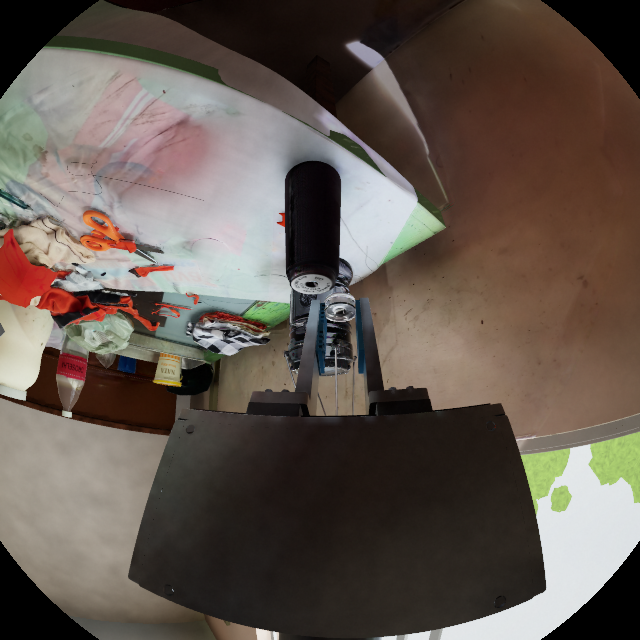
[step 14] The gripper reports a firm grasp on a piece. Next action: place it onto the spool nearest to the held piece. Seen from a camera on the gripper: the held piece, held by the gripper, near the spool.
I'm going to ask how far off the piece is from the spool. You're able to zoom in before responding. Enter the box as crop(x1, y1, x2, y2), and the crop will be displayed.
crop(280, 230, 430, 380)
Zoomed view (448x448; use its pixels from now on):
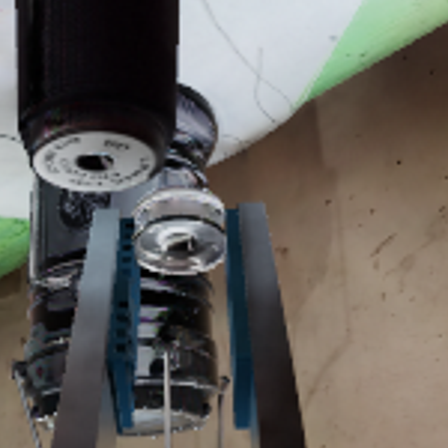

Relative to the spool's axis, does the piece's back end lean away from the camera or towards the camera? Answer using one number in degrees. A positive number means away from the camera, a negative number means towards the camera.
-12
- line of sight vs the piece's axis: 53°
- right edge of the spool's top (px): (166, 161)
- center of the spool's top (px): (97, 162)
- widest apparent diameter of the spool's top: 137 px
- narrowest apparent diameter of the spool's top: 66 px
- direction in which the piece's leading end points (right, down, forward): [0.02, -0.84, 0.54]
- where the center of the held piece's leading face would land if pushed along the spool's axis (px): (177, 167)
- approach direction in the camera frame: [0.00, -0.93, 0.36]

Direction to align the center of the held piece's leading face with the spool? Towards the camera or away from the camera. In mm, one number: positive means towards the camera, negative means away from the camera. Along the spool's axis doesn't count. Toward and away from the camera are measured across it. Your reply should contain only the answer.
+3.2

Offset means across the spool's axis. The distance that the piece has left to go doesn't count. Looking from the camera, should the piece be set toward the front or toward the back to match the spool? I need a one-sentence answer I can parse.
It should be set toward the front.
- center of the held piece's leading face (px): (178, 213)
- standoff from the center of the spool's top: 11.9 mm

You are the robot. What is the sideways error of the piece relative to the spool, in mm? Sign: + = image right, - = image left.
+18.6 mm
